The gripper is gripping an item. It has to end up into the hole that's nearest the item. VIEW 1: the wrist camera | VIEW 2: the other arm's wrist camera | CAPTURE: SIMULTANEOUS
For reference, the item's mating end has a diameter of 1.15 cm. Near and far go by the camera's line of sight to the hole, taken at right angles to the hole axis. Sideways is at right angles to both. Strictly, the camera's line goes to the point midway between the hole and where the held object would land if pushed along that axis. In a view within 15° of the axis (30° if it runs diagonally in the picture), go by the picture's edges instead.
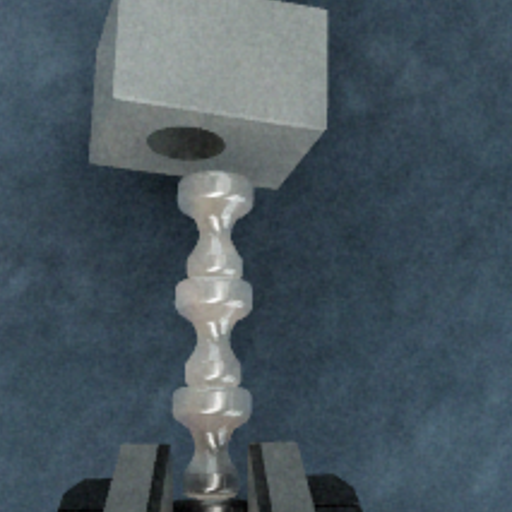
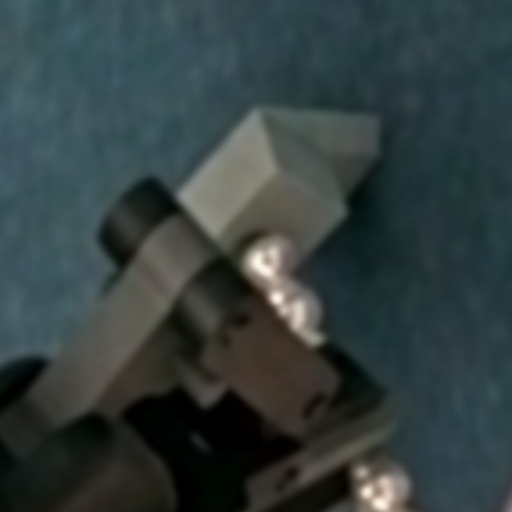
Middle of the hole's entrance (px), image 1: (186, 143)
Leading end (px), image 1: (215, 181)
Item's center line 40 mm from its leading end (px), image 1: (212, 443)
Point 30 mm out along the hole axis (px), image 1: (177, 329)
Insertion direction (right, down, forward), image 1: [0.02, -0.96, 0.29]
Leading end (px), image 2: (266, 256)
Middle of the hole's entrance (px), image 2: (252, 254)
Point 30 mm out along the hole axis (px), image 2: (284, 353)
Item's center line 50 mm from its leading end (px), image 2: (348, 428)
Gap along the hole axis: 6.4 mm
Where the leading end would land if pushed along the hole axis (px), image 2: (259, 235)
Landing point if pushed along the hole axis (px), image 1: (217, 143)
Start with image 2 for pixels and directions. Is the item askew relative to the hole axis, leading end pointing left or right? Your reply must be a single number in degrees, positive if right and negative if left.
-4.7
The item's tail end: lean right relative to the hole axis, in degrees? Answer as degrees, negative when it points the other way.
4.7
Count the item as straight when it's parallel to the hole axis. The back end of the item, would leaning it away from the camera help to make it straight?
No
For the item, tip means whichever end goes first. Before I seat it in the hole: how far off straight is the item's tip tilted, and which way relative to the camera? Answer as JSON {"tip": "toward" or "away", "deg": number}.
{"tip": "toward", "deg": 2.8}
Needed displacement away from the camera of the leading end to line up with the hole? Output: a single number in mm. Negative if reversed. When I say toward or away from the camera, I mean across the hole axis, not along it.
4.0
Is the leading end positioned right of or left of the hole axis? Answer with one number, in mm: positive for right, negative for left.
2.9
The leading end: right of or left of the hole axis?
Right
